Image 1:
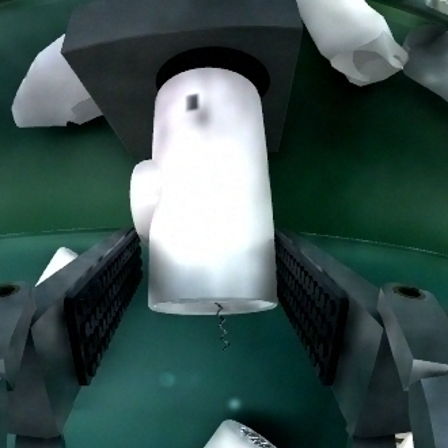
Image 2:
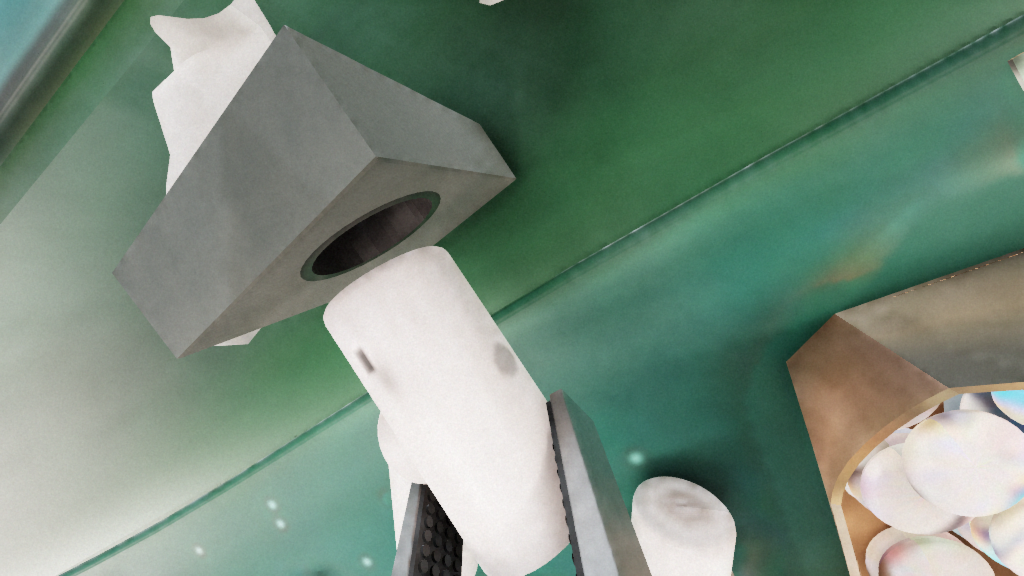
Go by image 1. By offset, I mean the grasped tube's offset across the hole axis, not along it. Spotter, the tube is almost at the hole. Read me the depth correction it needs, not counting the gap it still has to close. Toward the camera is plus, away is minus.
-6.7 mm
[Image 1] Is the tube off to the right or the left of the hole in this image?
The left
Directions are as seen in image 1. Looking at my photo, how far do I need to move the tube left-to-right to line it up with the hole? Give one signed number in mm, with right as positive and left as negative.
+2.4 mm
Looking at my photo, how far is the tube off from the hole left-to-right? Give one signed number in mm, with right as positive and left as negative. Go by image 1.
-2.4 mm
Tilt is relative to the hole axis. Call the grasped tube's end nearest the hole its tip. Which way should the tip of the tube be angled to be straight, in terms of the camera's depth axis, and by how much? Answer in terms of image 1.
Toward the camera, 5°
